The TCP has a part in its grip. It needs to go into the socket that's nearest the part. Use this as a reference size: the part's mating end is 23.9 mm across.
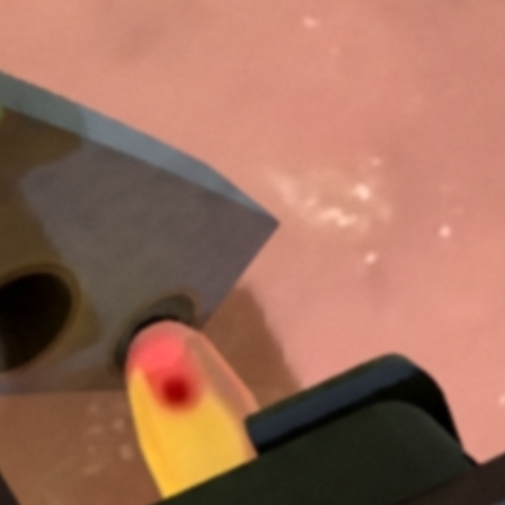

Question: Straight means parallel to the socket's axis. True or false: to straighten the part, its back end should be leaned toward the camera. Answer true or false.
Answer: true
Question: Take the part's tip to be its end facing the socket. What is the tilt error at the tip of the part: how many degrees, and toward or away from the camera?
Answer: 5° toward the camera
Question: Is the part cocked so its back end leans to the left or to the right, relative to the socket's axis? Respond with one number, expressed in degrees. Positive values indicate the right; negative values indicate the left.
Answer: -16
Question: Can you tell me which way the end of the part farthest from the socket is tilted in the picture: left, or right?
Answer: Left
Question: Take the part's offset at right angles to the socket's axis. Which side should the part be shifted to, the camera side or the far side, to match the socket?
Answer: The far side, 4 mm.
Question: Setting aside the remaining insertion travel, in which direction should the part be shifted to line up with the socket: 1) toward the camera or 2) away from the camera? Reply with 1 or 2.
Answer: 2
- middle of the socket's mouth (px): (155, 334)
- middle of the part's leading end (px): (152, 330)
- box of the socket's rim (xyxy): [113, 294, 194, 372]
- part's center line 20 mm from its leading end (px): (187, 403)
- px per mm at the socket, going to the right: 4.1
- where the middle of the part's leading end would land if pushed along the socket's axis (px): (150, 327)
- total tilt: 17°
